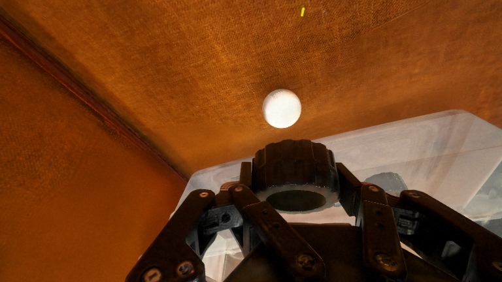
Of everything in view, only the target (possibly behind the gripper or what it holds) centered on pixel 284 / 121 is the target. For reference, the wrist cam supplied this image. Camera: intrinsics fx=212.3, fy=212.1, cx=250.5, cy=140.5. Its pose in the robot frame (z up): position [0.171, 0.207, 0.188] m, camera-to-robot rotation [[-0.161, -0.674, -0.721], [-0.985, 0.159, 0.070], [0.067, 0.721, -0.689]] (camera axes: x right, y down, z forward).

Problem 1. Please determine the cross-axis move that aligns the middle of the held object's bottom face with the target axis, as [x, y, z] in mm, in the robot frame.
[3.7, -2.2, 0.0]

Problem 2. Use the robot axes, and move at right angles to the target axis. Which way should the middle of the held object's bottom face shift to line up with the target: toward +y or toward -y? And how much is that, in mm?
-y, 2 mm

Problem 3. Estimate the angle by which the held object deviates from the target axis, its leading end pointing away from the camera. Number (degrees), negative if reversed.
-5.3

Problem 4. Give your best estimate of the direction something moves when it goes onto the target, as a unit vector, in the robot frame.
[0.00, 0.00, -1.00]

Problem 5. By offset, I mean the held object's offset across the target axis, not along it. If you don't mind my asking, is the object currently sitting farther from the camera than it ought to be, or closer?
farther

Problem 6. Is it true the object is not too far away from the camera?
No

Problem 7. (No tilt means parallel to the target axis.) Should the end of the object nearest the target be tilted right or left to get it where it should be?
left

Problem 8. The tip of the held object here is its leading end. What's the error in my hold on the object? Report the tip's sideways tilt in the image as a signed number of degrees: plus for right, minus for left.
8.4°

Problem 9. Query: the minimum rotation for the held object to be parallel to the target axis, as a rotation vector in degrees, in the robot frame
[8, 6, 0]
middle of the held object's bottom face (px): [292, 161]
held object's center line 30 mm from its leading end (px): [295, 199]
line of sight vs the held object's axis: 59.5°
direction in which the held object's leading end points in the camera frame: [0.05, -0.81, 0.59]
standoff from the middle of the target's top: 43 mm
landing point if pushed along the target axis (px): [282, 124]
